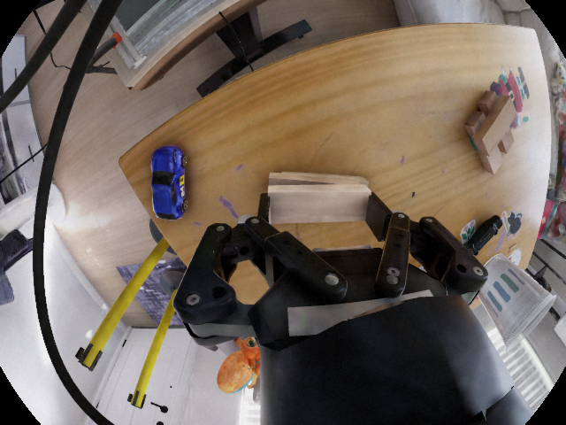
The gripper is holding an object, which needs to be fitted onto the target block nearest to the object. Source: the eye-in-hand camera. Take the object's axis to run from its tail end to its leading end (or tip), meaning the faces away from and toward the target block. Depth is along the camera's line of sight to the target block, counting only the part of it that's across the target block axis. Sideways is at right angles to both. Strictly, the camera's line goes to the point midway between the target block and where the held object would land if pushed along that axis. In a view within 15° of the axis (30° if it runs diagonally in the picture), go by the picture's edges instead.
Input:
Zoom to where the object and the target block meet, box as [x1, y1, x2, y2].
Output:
[210, 90, 410, 290]
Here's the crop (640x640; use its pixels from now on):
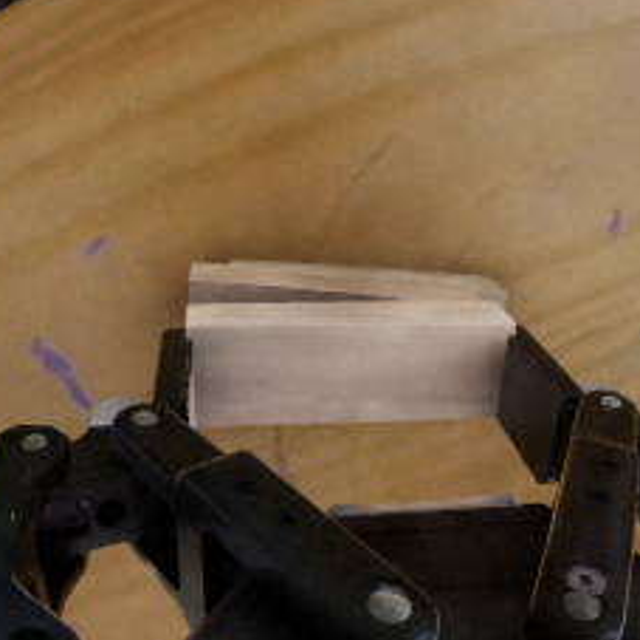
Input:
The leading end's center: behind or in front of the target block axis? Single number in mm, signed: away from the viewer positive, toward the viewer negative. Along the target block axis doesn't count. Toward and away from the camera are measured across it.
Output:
2
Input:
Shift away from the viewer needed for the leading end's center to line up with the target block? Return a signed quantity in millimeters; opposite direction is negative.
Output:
-2
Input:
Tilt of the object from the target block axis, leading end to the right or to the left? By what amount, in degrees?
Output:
0 deg
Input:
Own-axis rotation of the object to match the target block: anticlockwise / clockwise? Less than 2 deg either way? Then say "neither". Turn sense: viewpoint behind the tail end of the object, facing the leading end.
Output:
Clockwise
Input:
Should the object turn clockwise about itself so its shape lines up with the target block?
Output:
Yes
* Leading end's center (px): (344, 348)
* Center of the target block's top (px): (340, 340)
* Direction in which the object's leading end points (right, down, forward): [-0.03, -0.46, 0.89]
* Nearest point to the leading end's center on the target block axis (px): (340, 342)
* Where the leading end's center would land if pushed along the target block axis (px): (343, 347)
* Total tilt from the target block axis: 2 deg
